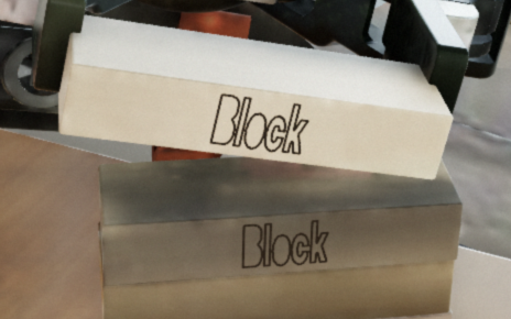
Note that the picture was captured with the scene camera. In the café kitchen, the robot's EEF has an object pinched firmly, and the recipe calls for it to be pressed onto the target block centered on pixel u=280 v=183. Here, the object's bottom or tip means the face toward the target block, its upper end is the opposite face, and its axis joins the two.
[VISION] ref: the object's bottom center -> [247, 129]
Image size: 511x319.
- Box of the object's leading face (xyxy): [57, 78, 435, 181]
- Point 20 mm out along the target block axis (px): [283, 101]
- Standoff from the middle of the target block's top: 17.6 mm
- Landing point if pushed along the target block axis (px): [245, 203]
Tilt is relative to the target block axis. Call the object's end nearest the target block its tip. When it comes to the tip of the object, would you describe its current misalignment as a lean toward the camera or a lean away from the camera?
Toward
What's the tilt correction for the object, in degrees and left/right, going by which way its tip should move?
10.8° right
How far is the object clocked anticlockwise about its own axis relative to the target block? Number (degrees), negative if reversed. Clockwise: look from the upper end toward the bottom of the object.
-0.3
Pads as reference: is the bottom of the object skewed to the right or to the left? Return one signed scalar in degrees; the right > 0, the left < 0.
-0.5
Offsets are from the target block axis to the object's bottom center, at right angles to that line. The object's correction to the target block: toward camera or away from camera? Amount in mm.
Away from camera, 8.2 mm.
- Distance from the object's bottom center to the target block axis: 10.9 mm
